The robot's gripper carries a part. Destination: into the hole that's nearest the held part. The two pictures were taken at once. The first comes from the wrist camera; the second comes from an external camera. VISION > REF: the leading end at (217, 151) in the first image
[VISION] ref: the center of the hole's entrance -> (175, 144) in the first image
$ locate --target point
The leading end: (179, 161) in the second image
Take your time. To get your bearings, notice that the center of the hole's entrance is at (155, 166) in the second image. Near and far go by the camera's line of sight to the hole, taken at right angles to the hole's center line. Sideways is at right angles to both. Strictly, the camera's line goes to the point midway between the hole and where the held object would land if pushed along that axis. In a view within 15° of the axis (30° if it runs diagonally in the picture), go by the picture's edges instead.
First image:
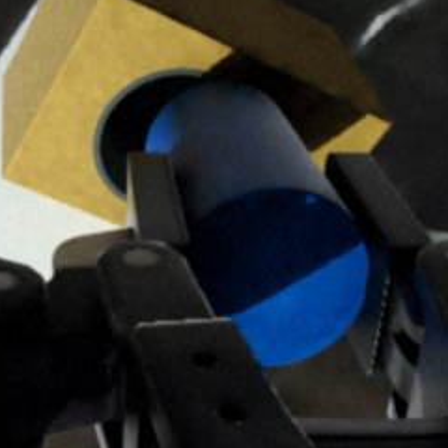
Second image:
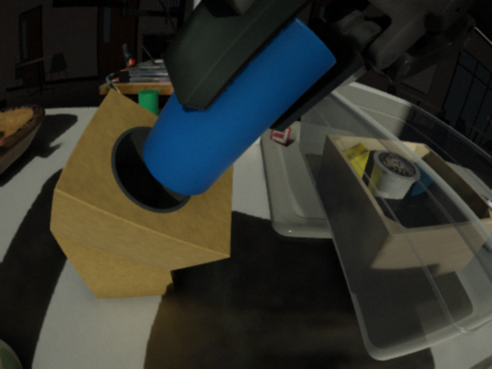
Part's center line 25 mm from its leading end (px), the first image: (237, 196)
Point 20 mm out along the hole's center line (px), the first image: (189, 196)
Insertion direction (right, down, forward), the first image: [-0.02, -0.60, 0.80]
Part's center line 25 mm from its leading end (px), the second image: (217, 112)
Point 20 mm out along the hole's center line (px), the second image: (187, 137)
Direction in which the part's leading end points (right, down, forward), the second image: [-0.63, 0.55, 0.55]
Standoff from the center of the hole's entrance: 3.9 mm
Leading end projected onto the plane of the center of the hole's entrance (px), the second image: (173, 166)
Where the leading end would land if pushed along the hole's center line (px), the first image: (214, 141)
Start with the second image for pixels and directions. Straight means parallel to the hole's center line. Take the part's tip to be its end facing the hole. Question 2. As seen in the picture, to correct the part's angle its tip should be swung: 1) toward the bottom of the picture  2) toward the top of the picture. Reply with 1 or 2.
2
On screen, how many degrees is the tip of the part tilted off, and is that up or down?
10.4°, down
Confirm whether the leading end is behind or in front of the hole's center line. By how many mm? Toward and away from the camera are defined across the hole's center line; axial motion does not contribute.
6.7 mm behind
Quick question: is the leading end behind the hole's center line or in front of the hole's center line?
Behind
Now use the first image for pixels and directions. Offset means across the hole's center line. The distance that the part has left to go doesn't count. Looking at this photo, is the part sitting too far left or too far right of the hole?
It's sitting too far right.
